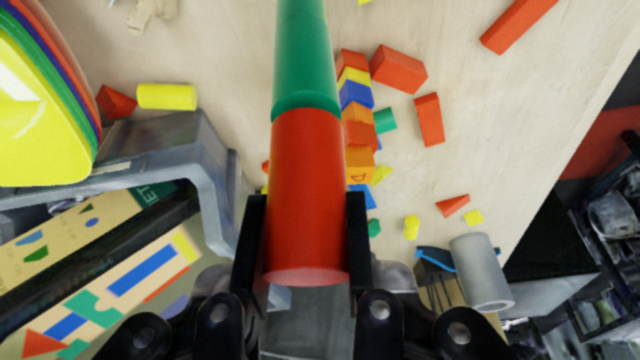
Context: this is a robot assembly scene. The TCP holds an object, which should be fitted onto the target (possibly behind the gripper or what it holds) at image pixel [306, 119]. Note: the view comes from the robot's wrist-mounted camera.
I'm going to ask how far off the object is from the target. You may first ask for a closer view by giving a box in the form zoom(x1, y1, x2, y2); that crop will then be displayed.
zoom(150, 0, 450, 300)
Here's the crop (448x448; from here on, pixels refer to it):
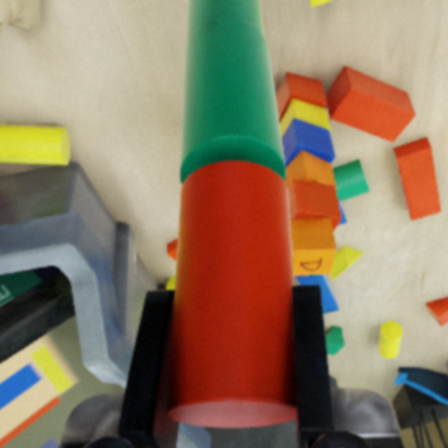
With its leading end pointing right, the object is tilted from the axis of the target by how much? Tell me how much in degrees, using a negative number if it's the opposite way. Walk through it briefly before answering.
Leading end at (234, 194)
50 mm back along its center line: (234, 373)
If it were straight, that would be at (243, 360)
The difference has a component of 10.1 px left
At about 4.5 px/mm, that's 10.1 / 4.5 = 2.2 mm
Its rear end leans asin(2.2 / 50) = 3° that way, so its leading end points right
Final answer: +3
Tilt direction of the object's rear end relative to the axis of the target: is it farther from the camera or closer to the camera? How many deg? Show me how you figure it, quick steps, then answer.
Leading end at (234, 194)
50 mm back along its center line: (234, 373)
If it were straight, that would be at (243, 360)
The difference has a component of 14.3 px farther from the camera
At about 1.95 px/mm, that's 14.3 / 1.95 = 7.3 mm
Its rear end leans asin(7.3 / 50) = 8° that way, so its leading end points closer to the camera
Final answer: 8 degrees farther
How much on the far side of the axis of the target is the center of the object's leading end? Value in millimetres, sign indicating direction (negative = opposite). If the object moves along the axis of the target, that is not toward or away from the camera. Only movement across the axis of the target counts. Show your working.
Leading end at (234, 194), target at (233, 178)
Gap along the axis ≈ 4.2 mm
Pushed straight on, it lands at (234, 183)
Its miss has a component of 4.8 px farther from the camera
Scale that way ≈ 2.63 px/mm
Offset = 4.8 / 2.63 = 1.8 mm
Final answer: +1.8
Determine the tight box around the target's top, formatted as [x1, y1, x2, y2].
[179, 136, 286, 214]
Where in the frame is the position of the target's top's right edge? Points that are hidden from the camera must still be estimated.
(286, 176)
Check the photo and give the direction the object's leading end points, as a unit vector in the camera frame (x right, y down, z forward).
[-0.02, -0.88, 0.47]
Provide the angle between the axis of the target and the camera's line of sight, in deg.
44
